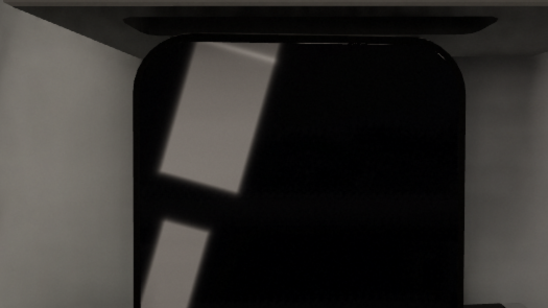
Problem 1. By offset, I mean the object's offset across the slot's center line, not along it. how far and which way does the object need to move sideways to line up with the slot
2.5 mm right

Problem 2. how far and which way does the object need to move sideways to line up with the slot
2.5 mm right

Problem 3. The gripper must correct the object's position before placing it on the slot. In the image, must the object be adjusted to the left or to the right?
To the right

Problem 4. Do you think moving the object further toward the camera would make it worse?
No
